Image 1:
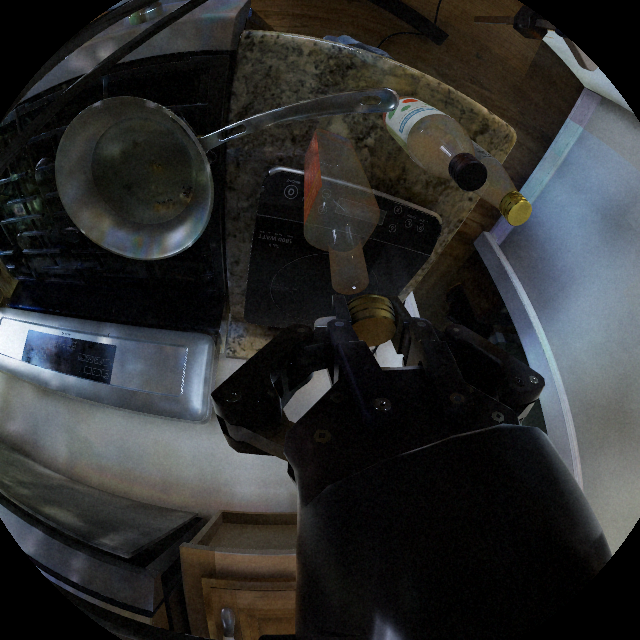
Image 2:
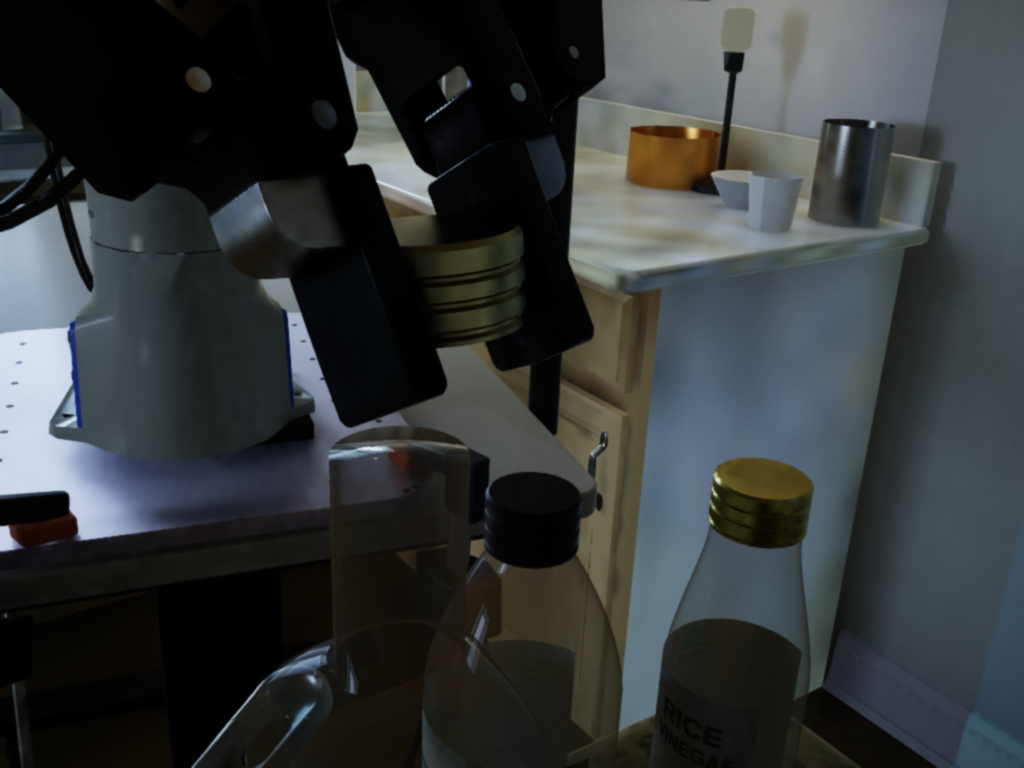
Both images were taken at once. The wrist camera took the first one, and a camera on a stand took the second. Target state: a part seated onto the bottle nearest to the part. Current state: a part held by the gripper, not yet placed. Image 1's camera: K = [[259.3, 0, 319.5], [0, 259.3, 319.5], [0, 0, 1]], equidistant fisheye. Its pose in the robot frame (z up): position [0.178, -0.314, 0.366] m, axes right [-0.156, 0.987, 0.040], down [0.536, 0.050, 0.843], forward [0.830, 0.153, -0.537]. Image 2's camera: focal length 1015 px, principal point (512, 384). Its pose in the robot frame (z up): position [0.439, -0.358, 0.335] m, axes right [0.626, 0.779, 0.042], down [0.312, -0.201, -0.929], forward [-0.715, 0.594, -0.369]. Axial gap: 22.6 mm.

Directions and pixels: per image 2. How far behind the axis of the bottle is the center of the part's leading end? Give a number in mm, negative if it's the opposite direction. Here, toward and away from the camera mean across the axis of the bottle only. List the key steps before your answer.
Image 2: leading end at (437, 323), bottle at (399, 454)
Image 1: leading end at (367, 311), bottle at (350, 283)
Let g be the gap along the axis, d the offset away from image 2's camera, and s the offset to the right in image 2
s ≈ 6.5 mm
In image 2 it looks 22.6 mm out along the axis: 0.9 g + 0.43 d - 0.01 s = 22.6
In image 1 it looks 8.2 mm across the axis (right is positive): 0.81 d + 0.59 s = 8.2
Solving: g = 22.6 mm, d = 5.4 mm
So: 5.4

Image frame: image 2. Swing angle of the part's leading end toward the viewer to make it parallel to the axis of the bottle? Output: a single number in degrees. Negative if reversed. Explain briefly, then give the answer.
If it were straight, the part would be seen about 72° from end-on
It's seen about 75° from end-on
Its back end leans 75 - 72 = 3° away from the viewer, so its leading end points toward the viewer
So: -3

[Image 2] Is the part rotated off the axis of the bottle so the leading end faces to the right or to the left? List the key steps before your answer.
Leading end at (437, 323)
10 mm back along its center line: (433, 267)
If it were straight, that would be at (438, 267)
The difference has a component of 5.1 px to the left
At about 5.89 px/mm, that's 5.1 / 5.89 = 0.9 mm
Its back end leans asin(0.9 / 10) = 5° that way, so its leading end points to the right
So: Right
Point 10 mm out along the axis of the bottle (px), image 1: (352, 294)
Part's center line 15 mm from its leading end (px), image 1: (371, 331)
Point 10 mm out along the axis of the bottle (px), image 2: (399, 402)
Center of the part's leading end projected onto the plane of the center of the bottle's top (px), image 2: (436, 441)
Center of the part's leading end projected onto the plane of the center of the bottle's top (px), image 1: (362, 283)

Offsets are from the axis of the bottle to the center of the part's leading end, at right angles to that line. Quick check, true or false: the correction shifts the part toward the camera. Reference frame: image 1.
True
